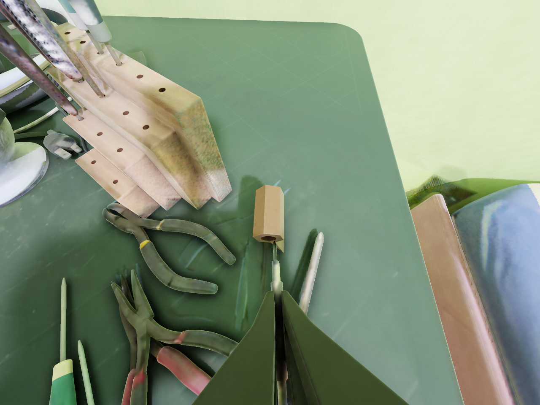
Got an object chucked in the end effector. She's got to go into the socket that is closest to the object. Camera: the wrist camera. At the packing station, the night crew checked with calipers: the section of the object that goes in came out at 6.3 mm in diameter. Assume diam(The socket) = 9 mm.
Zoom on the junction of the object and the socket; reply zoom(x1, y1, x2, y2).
zoom(220, 220, 320, 320)
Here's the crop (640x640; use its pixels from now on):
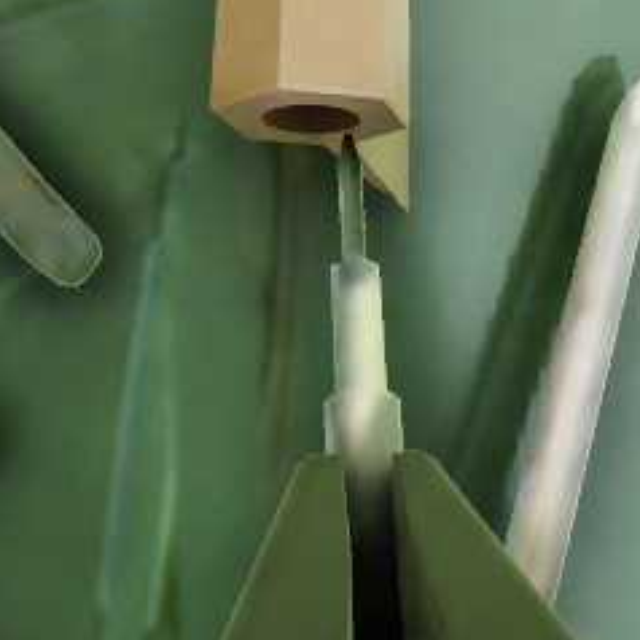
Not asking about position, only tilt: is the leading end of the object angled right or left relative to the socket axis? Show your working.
Leading end at (347, 134)
30 mm back along its center line: (366, 491)
If it were straight, that would be at (341, 491)
The difference has a component of 23.9 px right
At about 12.22 px/mm, that's 23.9 / 12.22 = 2.0 mm
Its tail end leans asin(2.0 / 30) = 4° that way, so its leading end points left
Answer: Left
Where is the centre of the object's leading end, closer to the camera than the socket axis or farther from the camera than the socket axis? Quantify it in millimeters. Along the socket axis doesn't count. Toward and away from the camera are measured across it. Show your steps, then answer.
Leading end at (347, 134), socket at (311, 119)
Gap along the axis ≈ 0.4 mm
Pushed straight in, it lands at (348, 130)
Its miss has a component of 9.9 px farther from the camera
Scale that way ≈ 3.14 px/mm
Offset = 9.9 / 3.14 = 3.2 mm
Answer: 3.2 mm farther
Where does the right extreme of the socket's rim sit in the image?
(361, 120)
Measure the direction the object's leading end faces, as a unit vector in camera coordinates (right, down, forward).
[-0.04, -0.88, 0.48]
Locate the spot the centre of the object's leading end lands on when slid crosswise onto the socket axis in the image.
(311, 123)
